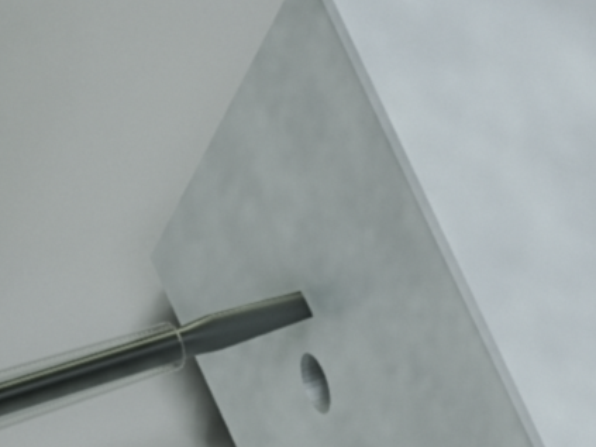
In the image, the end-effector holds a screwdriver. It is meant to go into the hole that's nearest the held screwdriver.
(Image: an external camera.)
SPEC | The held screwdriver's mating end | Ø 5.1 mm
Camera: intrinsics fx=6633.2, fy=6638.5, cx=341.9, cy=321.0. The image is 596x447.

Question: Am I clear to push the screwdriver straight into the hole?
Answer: Not yet. Move the screwdriver 7.2 mm toward the bottom of the picture and 5.5 mm away from the viewer. Then push it straight in.
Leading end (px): (306, 303)
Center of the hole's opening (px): (315, 383)
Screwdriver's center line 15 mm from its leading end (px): (159, 349)
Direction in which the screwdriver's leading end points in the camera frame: [0.87, -0.28, 0.40]
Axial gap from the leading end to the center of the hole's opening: 0.7 mm
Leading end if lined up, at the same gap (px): (309, 385)
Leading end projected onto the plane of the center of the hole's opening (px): (312, 301)
